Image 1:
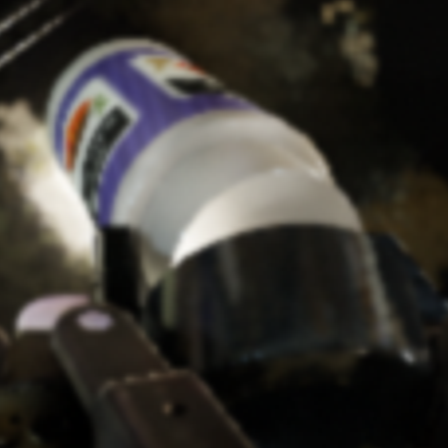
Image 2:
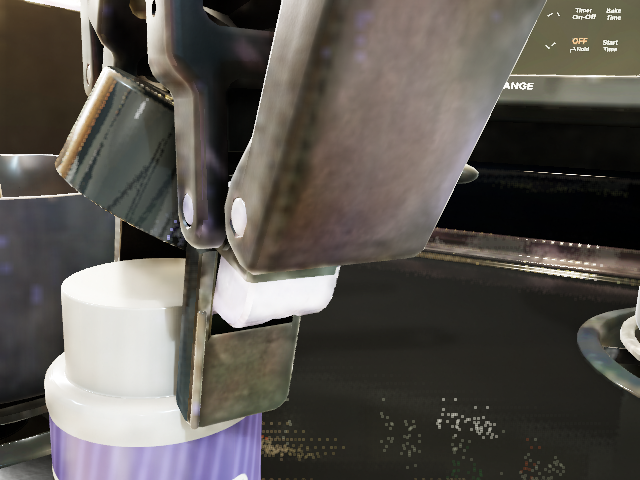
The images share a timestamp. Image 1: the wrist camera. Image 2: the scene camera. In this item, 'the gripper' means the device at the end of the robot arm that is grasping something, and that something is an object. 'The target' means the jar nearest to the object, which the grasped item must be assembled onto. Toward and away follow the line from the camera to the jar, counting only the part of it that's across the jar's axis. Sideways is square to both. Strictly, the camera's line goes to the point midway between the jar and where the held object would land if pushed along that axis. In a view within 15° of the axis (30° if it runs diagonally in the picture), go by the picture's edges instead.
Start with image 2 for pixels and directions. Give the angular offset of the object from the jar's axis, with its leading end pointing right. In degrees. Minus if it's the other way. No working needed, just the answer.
-28

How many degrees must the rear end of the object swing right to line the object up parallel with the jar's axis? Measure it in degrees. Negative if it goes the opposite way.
-28

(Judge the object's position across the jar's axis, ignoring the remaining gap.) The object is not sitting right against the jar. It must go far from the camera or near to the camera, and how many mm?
Far from the camera, by 4.9 mm.

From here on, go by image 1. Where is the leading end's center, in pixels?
x=277, y=315

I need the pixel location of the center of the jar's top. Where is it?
x=270, y=273

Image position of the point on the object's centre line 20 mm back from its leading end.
x=294, y=423

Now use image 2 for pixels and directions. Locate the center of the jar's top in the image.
x=157, y=279

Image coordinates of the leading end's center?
x=162, y=213

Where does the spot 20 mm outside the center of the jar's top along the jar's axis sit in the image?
x=154, y=188

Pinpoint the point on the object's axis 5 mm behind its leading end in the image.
x=173, y=191

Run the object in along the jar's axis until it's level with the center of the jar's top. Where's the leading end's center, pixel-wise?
x=164, y=285

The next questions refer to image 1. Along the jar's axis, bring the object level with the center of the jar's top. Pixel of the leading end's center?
x=244, y=275

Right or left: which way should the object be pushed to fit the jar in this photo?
It should be pushed to the right.

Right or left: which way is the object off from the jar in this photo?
It's off to the left.
